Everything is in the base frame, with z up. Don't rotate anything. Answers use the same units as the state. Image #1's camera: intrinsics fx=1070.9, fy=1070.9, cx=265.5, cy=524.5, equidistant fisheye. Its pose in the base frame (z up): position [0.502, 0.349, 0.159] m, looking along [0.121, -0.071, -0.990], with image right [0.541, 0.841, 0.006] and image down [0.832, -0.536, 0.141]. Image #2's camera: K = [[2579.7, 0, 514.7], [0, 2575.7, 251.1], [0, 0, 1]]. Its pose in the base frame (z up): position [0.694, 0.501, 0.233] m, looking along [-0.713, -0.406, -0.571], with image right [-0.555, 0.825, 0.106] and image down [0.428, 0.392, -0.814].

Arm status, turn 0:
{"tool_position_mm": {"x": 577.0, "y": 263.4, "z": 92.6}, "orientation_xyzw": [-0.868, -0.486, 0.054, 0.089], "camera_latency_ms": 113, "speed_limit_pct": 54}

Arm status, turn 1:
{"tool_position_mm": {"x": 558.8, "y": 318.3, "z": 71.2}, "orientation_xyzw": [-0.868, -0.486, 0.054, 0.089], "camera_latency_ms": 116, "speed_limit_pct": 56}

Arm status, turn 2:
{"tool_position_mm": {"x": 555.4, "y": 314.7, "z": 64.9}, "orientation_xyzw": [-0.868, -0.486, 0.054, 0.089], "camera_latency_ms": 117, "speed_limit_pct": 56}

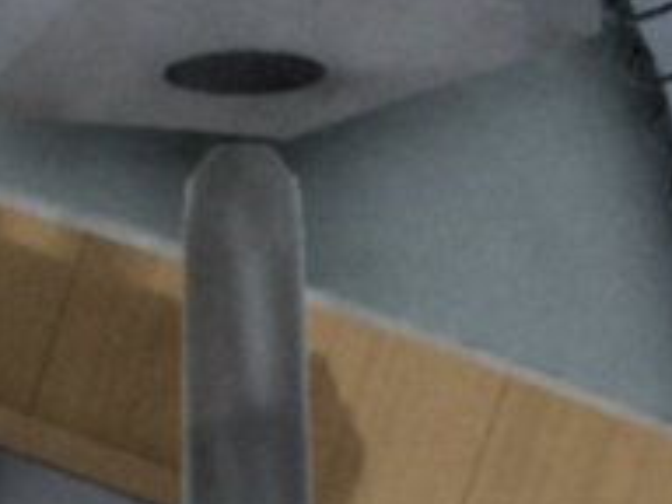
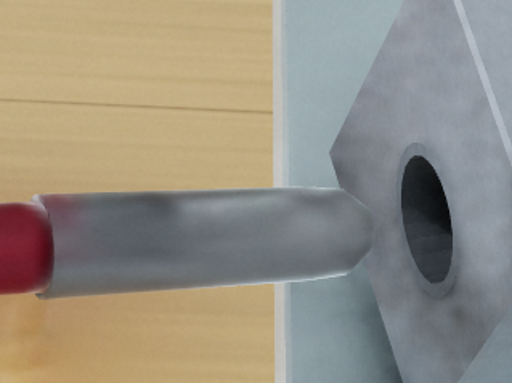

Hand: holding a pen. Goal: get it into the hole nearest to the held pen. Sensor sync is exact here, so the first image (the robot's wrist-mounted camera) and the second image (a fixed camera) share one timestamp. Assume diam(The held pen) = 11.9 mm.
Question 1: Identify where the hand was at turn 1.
{"x": 558.8, "y": 318.3, "z": 71.2}
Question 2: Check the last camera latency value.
117 ms
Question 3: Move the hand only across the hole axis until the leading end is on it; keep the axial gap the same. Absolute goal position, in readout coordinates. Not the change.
{"x": 555.6, "y": 315.1, "z": 65.3}
